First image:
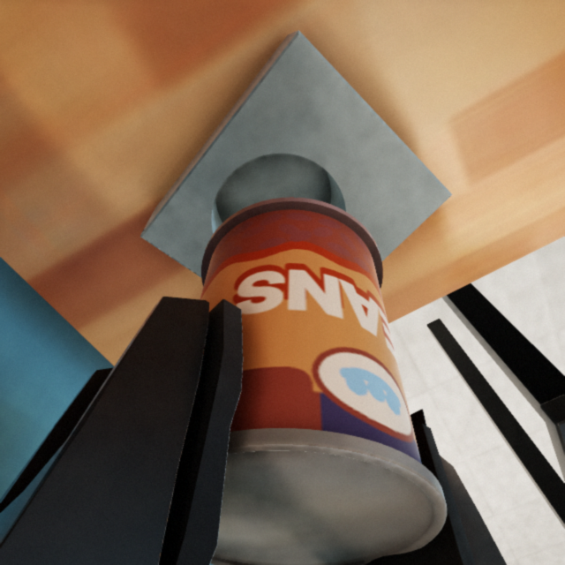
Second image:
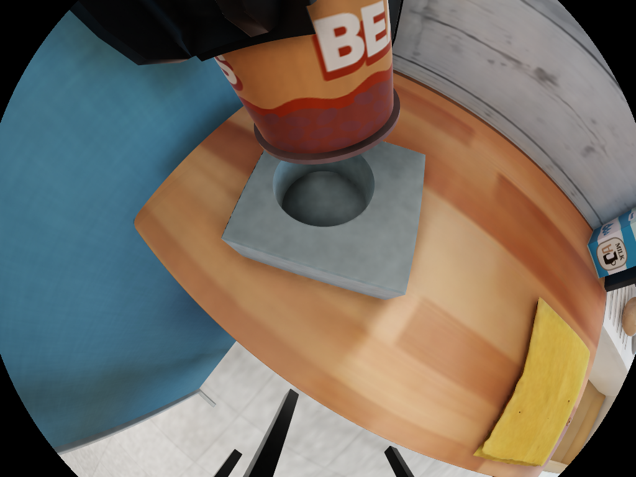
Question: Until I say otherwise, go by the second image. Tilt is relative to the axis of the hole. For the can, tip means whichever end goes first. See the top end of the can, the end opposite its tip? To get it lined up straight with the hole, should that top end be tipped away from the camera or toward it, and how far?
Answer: Toward the camera, 2 degrees.
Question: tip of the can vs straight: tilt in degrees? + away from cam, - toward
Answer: -2°
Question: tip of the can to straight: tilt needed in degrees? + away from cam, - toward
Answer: +2°
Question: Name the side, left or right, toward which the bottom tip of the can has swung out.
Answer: right
